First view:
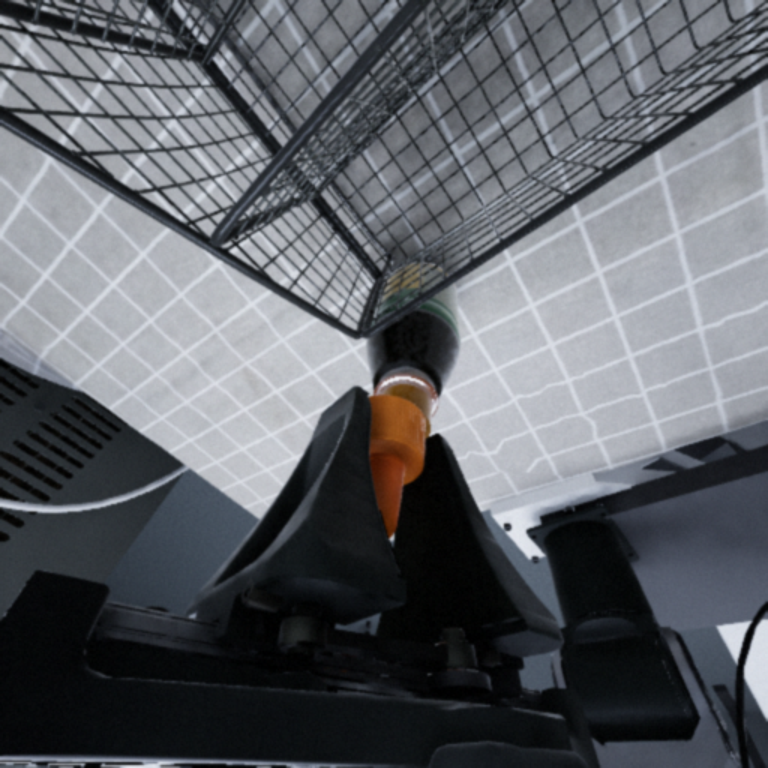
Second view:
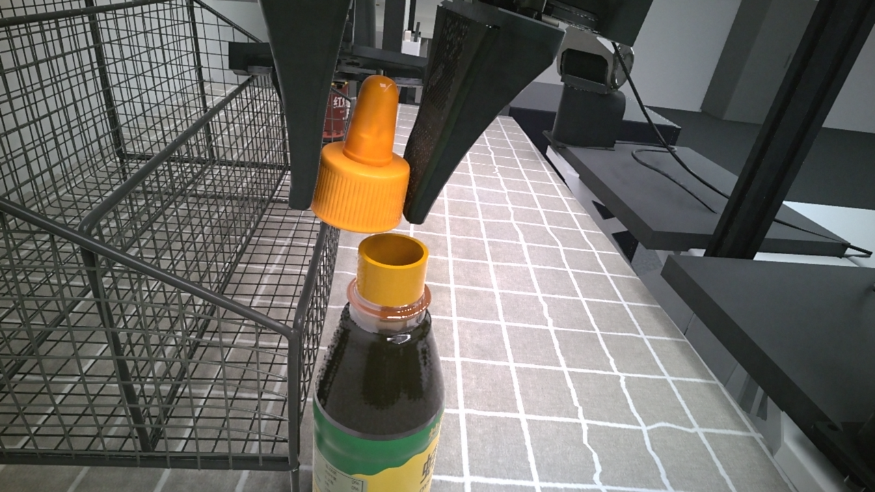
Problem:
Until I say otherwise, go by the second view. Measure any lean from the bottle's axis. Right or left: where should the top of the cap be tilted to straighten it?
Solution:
left
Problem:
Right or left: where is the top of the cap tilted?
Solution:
right
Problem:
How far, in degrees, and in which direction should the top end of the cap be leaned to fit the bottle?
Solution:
7° to the left
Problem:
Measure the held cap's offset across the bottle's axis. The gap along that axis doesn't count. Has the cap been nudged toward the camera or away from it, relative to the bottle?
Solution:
Away from it
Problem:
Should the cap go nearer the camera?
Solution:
Yes
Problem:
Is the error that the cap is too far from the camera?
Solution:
Yes
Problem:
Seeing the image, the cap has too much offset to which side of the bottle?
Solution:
The left
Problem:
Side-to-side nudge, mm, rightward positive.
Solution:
14.0 mm
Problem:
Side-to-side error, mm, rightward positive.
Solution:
-14.0 mm
